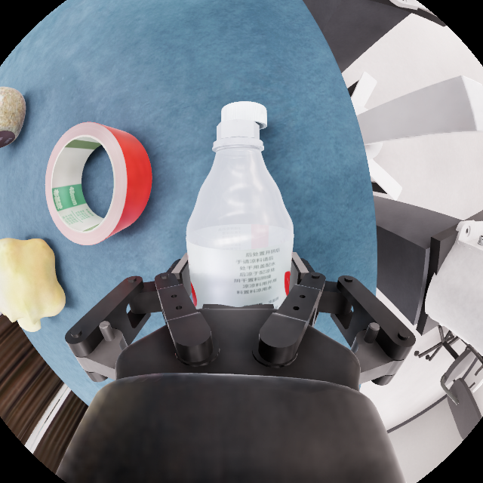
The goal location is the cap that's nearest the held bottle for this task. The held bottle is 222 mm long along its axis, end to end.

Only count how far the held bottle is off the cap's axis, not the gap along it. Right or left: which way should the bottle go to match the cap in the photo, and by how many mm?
Right, 4.2 mm

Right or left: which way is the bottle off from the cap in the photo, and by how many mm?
Left, 4.2 mm

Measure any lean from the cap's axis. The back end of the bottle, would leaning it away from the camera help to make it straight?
Yes

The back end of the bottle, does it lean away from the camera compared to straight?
No

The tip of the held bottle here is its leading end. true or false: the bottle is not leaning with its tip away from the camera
false

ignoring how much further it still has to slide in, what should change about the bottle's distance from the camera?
make it farther
